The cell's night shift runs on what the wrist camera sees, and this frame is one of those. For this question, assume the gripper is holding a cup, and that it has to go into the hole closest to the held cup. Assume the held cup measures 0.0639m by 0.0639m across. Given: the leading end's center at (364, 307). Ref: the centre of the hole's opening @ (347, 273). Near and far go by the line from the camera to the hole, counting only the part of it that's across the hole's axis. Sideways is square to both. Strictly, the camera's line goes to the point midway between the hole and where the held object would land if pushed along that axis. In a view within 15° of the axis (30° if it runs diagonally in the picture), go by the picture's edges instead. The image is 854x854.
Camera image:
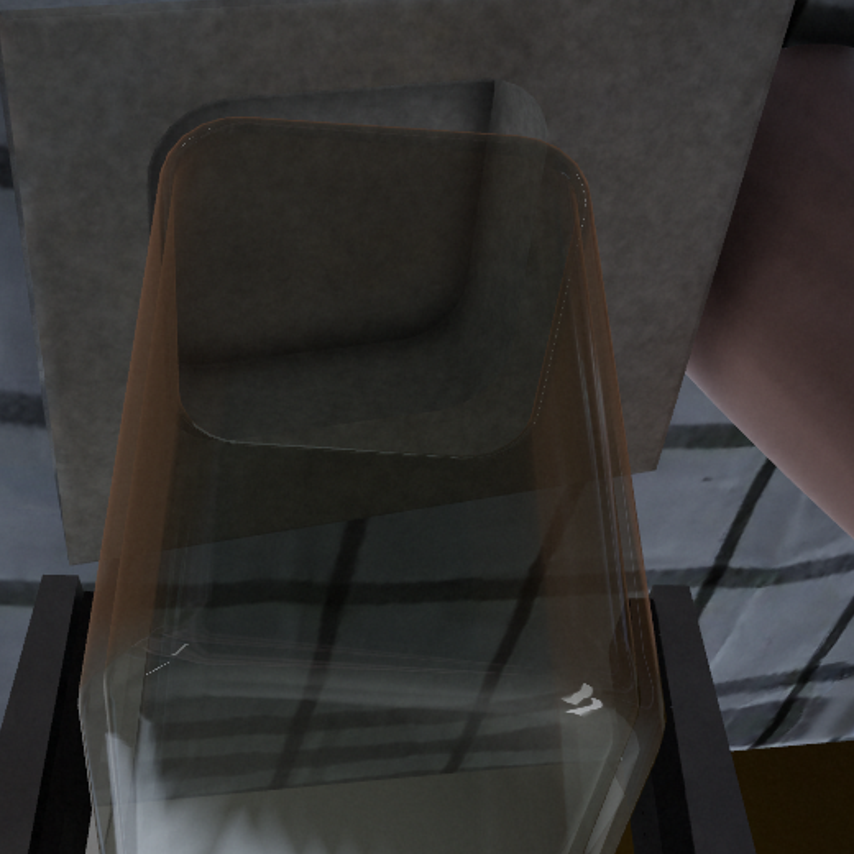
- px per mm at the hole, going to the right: 6.0
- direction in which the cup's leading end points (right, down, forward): [0.02, -0.68, 0.74]

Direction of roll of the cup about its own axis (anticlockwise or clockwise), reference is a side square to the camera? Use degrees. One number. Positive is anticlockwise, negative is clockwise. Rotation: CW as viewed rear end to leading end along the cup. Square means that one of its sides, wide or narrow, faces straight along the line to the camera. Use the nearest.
-4
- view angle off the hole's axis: 37 degrees
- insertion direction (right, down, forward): [-0.27, -0.64, 0.72]
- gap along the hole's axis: 11.6 mm
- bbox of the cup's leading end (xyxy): [155, 107, 607, 465]

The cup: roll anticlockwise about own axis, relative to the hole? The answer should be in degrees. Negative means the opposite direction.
0
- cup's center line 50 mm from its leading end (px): (363, 537)
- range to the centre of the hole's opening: 20.5 cm

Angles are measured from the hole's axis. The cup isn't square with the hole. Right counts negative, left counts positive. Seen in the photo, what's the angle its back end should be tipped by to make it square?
-16°

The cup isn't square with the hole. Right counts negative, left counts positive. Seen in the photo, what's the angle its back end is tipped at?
16°

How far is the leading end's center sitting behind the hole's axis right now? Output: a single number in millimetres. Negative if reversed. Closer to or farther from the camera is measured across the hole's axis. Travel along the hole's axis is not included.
-1.3

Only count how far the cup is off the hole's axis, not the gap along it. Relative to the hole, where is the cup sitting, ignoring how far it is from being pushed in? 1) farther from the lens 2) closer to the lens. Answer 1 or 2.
2
